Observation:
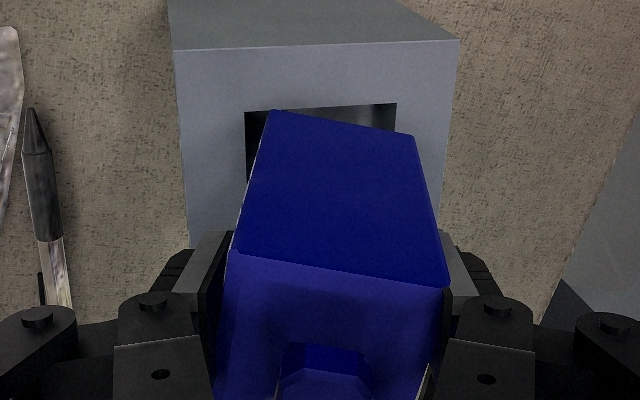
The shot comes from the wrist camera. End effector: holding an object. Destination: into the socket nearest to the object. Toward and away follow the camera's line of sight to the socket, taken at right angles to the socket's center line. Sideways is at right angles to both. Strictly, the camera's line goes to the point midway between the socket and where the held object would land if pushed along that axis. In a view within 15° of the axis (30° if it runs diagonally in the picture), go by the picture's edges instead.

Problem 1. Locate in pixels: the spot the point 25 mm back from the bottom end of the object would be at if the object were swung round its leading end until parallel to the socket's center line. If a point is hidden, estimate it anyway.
(350, 225)

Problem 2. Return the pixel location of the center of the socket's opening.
(320, 177)

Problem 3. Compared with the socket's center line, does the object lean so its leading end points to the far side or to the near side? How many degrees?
Far side, 6.8°

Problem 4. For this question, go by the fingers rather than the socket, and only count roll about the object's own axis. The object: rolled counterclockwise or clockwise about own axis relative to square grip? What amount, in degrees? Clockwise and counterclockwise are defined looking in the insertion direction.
Clockwise, 10.6°

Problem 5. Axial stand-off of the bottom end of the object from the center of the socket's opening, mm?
11.2 mm

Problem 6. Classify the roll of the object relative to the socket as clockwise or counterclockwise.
Clockwise

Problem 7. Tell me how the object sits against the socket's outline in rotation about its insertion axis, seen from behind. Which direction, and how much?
Clockwise, 9.4 degrees

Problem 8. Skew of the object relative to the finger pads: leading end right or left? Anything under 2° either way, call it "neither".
neither

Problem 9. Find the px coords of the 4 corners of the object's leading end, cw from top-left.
(269, 106), (415, 134), (381, 256), (249, 232)

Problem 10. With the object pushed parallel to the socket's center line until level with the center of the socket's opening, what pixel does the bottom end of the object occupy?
(320, 170)

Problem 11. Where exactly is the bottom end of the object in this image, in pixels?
(328, 185)

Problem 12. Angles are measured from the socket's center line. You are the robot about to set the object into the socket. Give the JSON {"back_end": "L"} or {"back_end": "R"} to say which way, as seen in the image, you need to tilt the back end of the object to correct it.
{"back_end": "R"}

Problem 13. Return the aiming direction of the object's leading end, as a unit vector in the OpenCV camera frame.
[0.03, -0.47, 0.88]

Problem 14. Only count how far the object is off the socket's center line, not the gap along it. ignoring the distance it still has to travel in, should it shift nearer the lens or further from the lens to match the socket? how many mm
further from the lens, 2.3 mm

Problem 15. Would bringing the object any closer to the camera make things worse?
Yes

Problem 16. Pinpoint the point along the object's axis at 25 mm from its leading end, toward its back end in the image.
(327, 226)

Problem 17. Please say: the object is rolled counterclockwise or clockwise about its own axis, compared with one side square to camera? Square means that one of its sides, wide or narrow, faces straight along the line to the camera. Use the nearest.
Clockwise

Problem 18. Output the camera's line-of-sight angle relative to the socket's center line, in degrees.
29.4°

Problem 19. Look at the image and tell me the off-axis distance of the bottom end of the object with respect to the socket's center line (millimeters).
2.5 mm

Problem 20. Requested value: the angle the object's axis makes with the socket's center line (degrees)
15.3°
